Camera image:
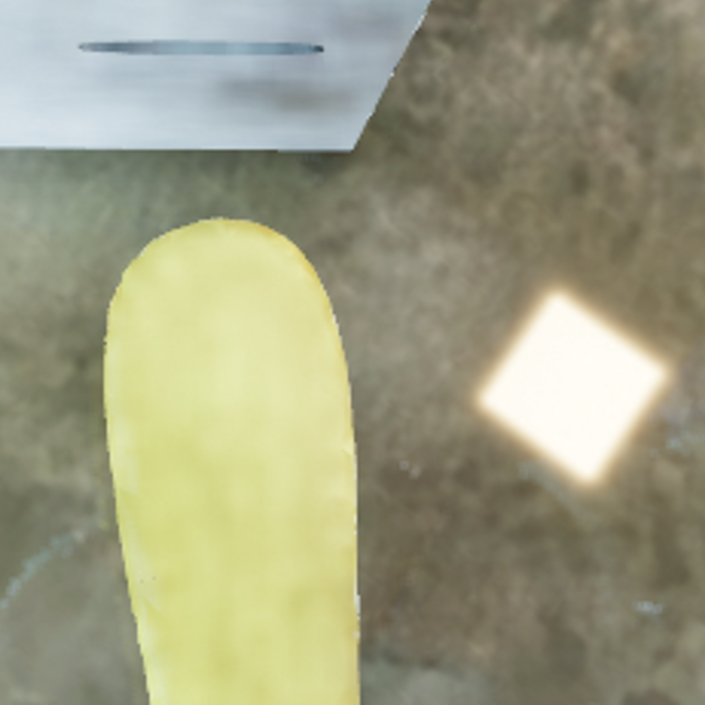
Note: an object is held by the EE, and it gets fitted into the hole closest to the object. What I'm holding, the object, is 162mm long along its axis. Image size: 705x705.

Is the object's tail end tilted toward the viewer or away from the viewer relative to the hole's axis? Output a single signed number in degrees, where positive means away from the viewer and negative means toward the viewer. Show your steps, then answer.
If it were straight, the object would be seen about 83° from end-on
It's seen about 84° from end-on
Its tail end leans 84 - 83 = 1° away from the viewer, so its leading end points toward the viewer
Final answer: 1
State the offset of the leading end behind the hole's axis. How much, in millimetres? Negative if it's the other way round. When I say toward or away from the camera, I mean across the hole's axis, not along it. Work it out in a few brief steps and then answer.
Leading end at (207, 219), hole at (201, 48)
Gap along the axis ≈ 16.2 mm
Pushed straight in, it lands at (208, 48)
Its miss has a component of 0.2 px toward the viewer
Scale that way ≈ 2.34 px/mm
Offset = 0.2 / 2.34 = 0.1 mm
Final answer: -0.1
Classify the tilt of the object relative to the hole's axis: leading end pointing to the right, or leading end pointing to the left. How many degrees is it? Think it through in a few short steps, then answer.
Leading end at (207, 219)
30 mm back along its center line: (249, 548)
If it were straight, that would be at (204, 551)
The difference has a component of 44.4 px to the right
At about 11.12 px/mm, that's 44.4 / 11.12 = 4.0 mm
Its tail end leans asin(4.0 / 30) = 8° that way, so its leading end points to the left
Final answer: left, 8°
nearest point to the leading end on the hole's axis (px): (199, 219)
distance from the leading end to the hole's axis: 0.7 mm
